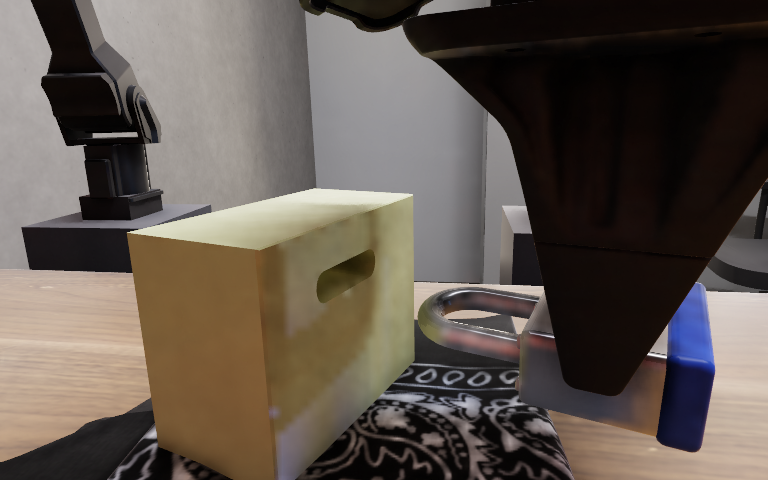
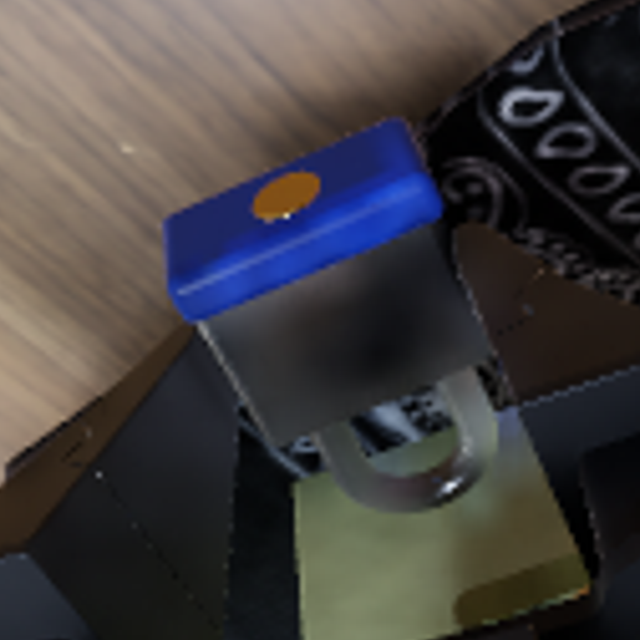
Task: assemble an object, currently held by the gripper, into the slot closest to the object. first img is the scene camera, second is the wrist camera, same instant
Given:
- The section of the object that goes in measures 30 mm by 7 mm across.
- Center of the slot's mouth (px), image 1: (348, 274)
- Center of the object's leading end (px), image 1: (421, 307)
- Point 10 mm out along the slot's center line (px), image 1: (379, 278)
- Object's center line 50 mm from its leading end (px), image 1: (607, 341)
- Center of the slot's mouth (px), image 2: (534, 585)
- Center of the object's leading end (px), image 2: (441, 500)
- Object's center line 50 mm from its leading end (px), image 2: (337, 297)
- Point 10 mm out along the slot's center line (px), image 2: (518, 554)
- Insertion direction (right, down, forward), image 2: [0.37, 0.78, 0.50]
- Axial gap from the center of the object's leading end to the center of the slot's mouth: 18.5 mm
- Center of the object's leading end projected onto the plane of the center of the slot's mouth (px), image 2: (474, 560)
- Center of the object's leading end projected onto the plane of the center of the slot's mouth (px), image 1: (366, 298)
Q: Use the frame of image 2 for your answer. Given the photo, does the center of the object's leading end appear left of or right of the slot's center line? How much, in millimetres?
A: Left, 7.7 mm
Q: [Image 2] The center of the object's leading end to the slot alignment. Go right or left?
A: Right
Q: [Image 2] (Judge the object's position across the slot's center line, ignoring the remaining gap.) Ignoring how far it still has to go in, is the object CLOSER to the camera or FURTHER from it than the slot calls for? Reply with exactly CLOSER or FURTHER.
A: FURTHER
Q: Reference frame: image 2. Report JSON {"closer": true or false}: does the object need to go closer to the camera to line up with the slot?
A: {"closer": true}
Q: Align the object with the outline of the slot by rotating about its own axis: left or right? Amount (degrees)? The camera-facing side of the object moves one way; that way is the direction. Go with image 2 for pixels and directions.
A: Left, 6 degrees
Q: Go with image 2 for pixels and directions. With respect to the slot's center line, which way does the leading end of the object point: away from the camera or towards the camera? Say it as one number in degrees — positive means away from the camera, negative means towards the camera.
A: 0
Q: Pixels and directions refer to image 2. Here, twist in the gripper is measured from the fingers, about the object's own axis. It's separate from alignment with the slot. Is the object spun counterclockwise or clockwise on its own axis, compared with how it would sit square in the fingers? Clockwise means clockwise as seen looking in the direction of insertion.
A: Counterclockwise
